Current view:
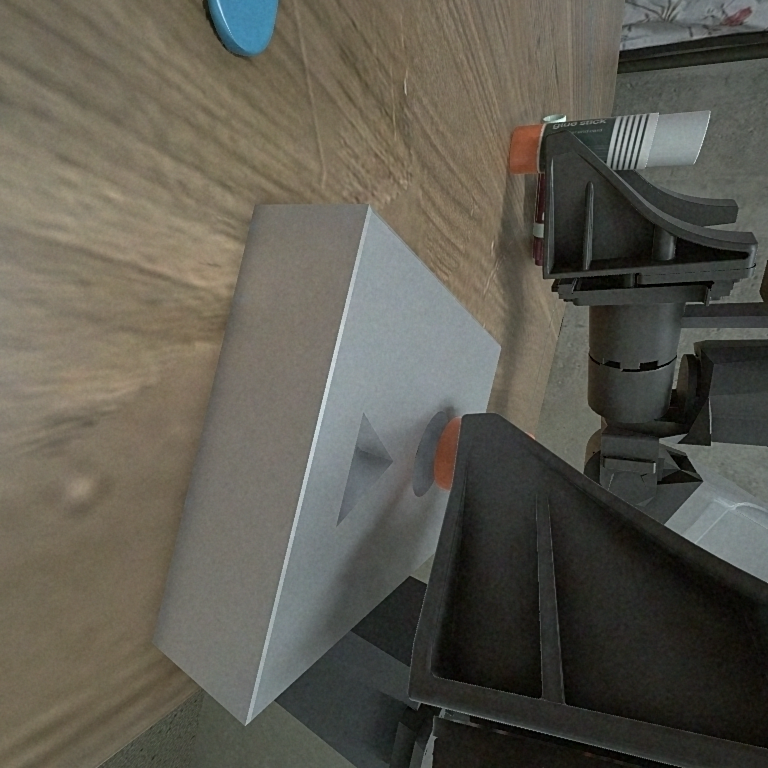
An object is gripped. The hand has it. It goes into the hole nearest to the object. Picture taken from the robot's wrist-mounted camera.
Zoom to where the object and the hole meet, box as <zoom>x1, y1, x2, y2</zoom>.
<zoom>350, 370, 510, 530</zoom>
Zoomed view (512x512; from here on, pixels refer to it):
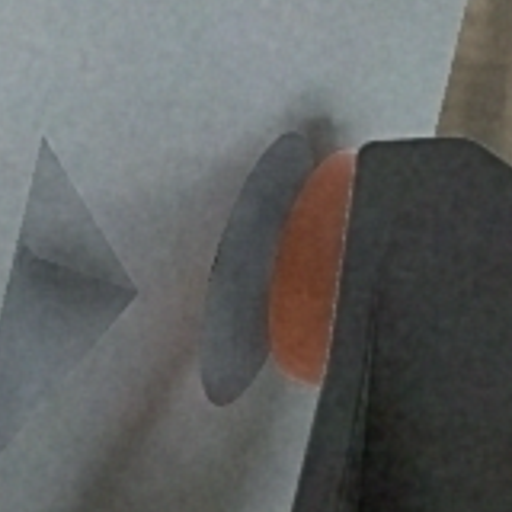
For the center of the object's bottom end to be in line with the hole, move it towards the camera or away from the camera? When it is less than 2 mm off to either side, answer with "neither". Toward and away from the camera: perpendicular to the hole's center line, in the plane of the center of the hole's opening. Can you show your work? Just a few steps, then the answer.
Leading end at (325, 264), hole at (261, 268)
Gap along the axis ≈ 4.5 mm
Pushed straight in, it lands at (289, 252)
Its miss has a component of 22.1 px away from the camera
Scale that way ≈ 2.61 px/mm
Offset = 22.1 / 2.61 = 8.5 mm
Final answer: Towards
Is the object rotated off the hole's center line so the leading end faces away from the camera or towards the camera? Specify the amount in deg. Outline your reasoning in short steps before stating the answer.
If it were straight, the object would be seen about 75° from end-on
It's seen about 68° from end-on
Its tail end leans 75 - 68 = 7° towards the camera, so its leading end points away from the camera
Final answer: Away, 7°
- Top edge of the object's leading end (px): (356, 151)
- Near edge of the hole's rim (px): (215, 255)
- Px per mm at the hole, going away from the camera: 2.8
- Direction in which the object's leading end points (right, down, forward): [-0.81, -0.17, 0.57]
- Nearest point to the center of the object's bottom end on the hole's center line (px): (299, 280)
